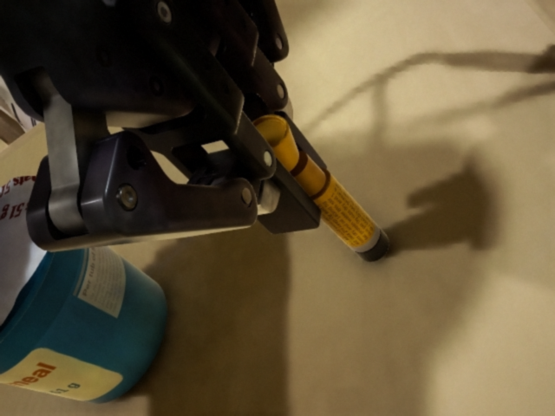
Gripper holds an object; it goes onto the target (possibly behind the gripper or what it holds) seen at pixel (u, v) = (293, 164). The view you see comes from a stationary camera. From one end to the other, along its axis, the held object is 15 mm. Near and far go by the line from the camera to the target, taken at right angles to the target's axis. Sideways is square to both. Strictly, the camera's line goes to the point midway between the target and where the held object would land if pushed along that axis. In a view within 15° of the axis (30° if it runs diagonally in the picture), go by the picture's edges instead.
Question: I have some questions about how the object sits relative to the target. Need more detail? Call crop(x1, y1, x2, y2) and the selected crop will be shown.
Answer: crop(220, 90, 340, 210)
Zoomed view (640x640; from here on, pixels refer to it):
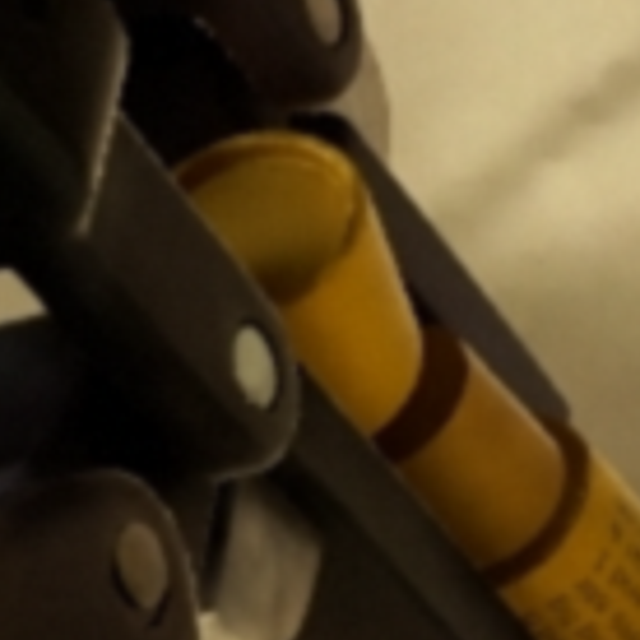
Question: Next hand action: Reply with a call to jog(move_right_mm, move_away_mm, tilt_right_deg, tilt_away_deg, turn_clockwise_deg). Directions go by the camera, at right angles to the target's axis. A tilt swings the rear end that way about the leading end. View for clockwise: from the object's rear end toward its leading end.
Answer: jog(2.7, -2.1, -14, 12, 0)
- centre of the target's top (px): (393, 397)
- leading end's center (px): (310, 371)
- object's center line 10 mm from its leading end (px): (269, 275)
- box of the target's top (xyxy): [322, 325, 467, 471]
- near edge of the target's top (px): (434, 438)
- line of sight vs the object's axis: 41 degrees
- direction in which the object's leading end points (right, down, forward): [0.26, 0.53, 0.80]
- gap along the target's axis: 0.0049 m
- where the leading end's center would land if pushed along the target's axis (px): (350, 411)
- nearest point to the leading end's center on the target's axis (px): (354, 356)
